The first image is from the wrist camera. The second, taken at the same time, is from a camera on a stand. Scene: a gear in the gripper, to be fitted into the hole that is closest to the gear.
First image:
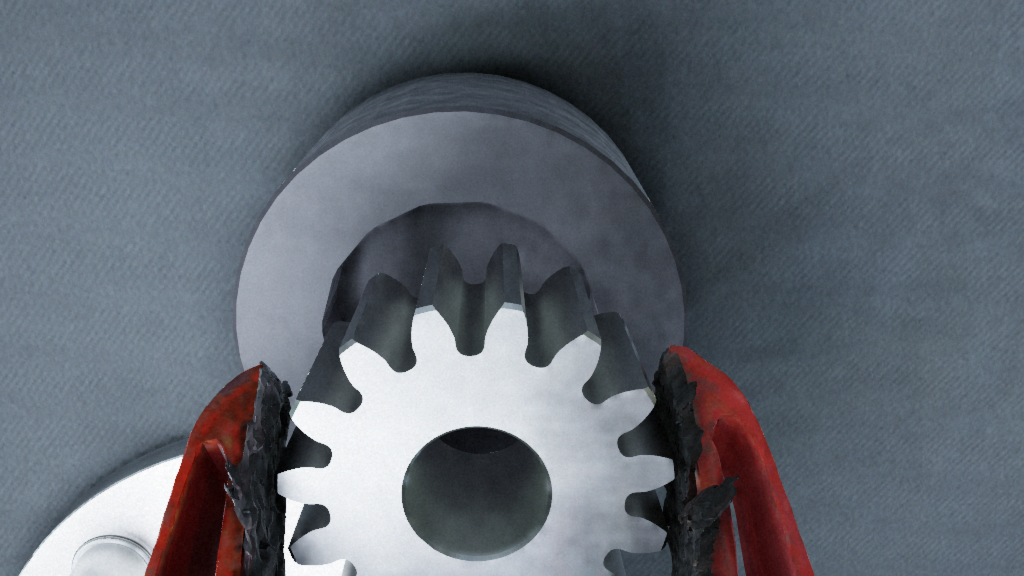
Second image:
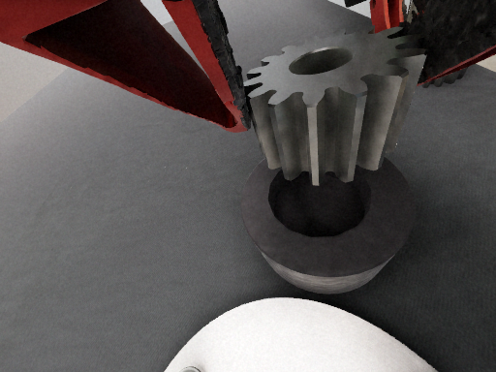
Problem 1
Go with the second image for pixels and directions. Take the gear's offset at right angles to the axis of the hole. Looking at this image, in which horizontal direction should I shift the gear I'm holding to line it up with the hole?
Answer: To the left.
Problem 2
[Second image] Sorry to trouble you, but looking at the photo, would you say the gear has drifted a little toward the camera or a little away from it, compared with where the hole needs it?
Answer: away
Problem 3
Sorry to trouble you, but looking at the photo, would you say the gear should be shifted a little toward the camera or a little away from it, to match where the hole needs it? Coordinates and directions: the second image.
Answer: toward
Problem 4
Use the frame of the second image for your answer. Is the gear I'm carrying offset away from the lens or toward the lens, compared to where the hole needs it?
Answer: It's offset away from the lens.
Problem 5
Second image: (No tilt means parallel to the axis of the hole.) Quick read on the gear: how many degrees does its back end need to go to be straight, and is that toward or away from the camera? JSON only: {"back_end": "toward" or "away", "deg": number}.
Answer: {"back_end": "toward", "deg": 3.2}
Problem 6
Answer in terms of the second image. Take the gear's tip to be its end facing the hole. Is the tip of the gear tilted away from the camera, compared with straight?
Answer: No
